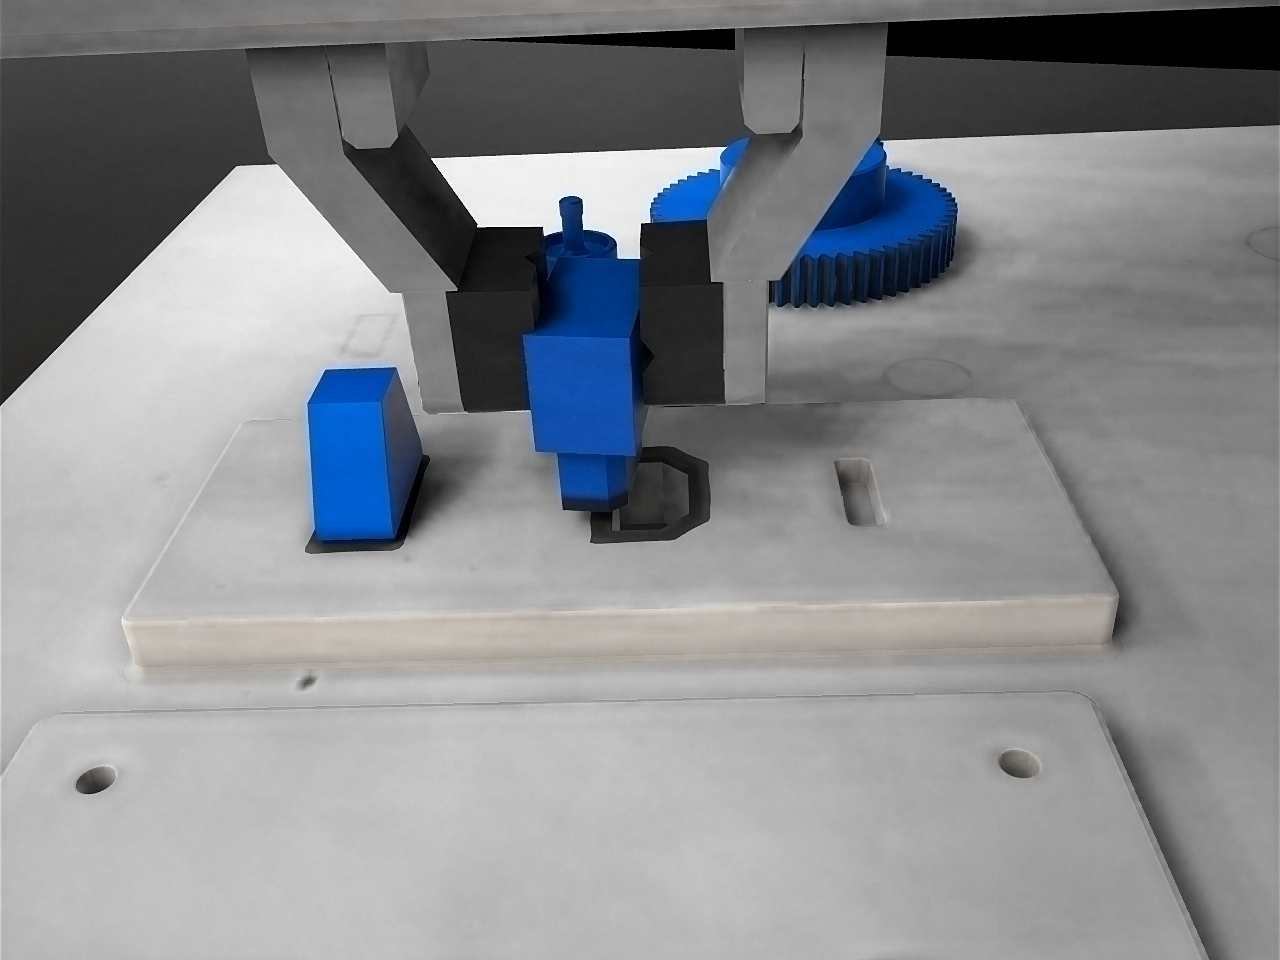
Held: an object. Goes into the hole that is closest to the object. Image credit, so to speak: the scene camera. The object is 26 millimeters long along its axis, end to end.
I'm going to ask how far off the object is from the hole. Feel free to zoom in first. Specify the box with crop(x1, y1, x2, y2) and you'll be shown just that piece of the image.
crop(400, 190, 850, 640)
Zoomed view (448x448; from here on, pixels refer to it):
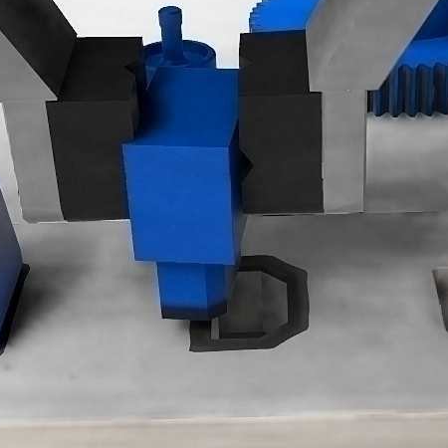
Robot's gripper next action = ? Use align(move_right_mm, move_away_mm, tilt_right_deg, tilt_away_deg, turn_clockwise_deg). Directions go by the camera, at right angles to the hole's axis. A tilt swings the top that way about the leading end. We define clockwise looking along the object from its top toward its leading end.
align(5.9, 0.0, 0, 4, 0)
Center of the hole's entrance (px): (249, 300)
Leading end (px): (204, 283)
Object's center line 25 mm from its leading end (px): (191, 111)
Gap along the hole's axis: 3.1 mm
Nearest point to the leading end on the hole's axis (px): (248, 280)
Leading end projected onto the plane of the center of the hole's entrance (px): (205, 303)
